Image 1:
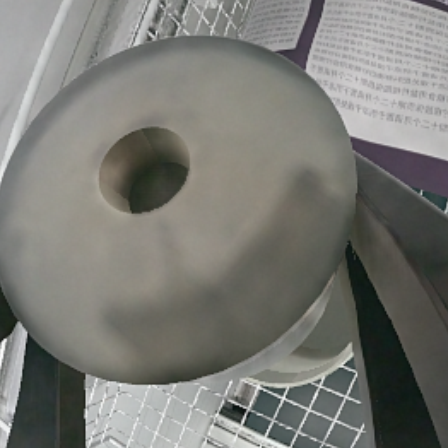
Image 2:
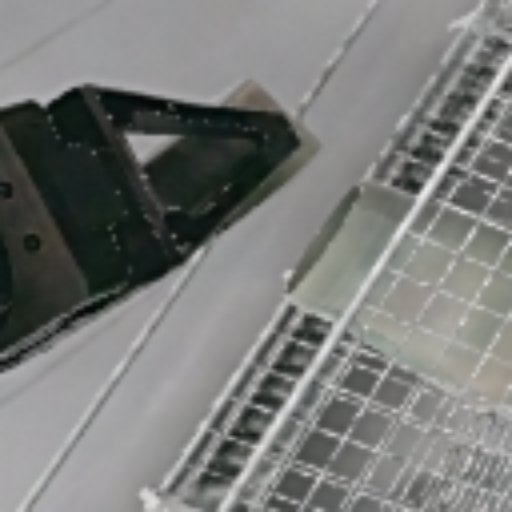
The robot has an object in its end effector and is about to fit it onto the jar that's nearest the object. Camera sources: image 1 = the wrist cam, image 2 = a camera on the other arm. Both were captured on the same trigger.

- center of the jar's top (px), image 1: [277, 297]
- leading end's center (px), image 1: [209, 255]
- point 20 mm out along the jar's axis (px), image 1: [253, 303]
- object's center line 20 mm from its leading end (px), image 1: [180, 217]
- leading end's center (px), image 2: [260, 193]
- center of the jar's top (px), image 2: [323, 237]
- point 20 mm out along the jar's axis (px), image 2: [266, 214]
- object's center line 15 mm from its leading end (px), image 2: [228, 164]
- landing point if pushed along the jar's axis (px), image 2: [329, 222]
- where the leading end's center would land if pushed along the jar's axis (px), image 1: [247, 259]
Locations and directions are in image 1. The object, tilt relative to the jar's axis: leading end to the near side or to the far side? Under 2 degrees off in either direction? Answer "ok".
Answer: far side
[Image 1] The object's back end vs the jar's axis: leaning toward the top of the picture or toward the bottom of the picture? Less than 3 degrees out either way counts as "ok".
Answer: up
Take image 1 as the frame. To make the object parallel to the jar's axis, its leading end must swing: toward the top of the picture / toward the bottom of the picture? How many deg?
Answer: 14 degrees up
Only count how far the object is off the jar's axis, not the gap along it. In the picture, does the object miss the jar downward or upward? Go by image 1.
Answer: It misses upward in the picture.
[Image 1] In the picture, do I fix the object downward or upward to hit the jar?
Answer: Fix it downward in the picture.
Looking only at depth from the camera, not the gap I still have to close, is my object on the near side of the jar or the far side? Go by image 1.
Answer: It's on the far side.
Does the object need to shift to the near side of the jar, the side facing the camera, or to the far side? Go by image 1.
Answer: near
